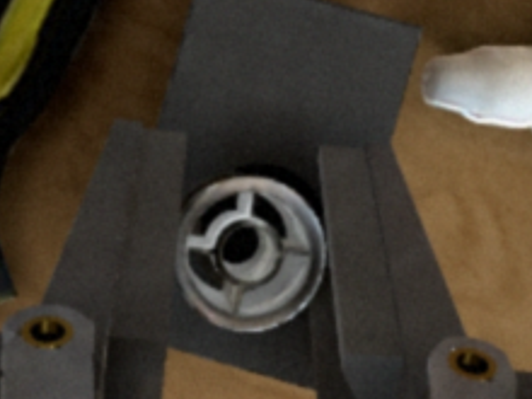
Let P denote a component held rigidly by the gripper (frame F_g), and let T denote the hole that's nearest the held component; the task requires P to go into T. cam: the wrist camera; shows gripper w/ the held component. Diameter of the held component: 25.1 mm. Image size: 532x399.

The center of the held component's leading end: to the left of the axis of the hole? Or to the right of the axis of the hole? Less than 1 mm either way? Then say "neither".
left

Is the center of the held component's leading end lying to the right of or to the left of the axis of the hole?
left

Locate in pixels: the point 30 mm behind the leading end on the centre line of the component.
(247, 252)

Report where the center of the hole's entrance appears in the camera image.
(259, 231)

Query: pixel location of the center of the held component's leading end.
(235, 240)

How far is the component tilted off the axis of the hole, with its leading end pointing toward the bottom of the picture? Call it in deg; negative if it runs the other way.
2

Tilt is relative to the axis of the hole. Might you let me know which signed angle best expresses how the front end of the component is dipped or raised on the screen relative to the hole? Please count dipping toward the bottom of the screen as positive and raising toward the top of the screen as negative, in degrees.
+2°

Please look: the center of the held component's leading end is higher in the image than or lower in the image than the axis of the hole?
lower

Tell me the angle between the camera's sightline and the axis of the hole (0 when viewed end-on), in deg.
8°

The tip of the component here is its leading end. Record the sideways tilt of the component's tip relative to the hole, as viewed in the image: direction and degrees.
Left, 10°

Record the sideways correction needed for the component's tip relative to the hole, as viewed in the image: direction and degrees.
Right, 10°

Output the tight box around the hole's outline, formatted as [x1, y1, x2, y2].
[192, 163, 327, 299]

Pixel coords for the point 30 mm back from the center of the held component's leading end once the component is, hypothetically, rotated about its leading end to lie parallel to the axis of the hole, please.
(214, 259)

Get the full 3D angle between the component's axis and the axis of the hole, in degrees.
10°
